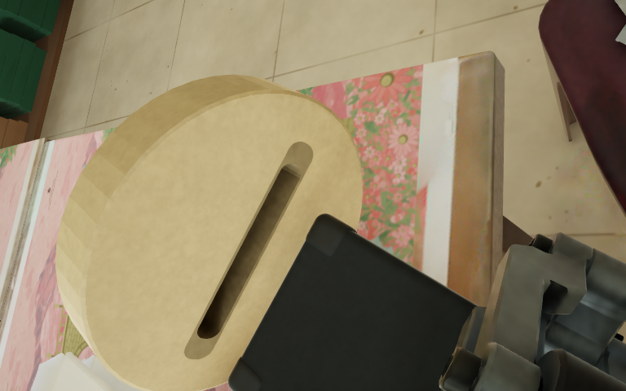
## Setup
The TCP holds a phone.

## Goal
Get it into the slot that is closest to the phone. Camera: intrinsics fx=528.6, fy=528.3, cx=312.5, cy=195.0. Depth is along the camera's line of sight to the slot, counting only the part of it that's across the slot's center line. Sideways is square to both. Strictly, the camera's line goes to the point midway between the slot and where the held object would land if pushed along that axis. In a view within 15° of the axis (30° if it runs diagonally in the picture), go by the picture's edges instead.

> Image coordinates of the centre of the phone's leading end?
(275,297)
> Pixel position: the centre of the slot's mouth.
(249,252)
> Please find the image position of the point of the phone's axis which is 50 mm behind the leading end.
(365,370)
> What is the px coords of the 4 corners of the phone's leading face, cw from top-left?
(316,210), (327,216), (236,381), (223,381)
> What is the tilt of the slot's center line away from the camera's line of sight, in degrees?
48°
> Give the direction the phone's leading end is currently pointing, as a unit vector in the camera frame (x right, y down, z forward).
[-0.67, -0.38, 0.64]
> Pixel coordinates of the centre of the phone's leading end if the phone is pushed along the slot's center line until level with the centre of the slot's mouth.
(247,274)
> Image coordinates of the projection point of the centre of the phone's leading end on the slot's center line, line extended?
(278,274)
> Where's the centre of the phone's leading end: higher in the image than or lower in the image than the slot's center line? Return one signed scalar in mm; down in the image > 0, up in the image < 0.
7.9
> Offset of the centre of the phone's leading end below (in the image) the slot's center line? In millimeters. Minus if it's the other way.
7.9
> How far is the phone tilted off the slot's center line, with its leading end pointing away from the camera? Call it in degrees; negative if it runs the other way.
0
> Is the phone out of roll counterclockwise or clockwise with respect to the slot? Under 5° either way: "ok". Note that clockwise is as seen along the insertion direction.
ok
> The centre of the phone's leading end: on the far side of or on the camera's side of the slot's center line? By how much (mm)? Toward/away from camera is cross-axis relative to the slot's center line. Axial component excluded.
far side, 7.7 mm
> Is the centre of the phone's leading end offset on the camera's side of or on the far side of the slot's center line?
far side
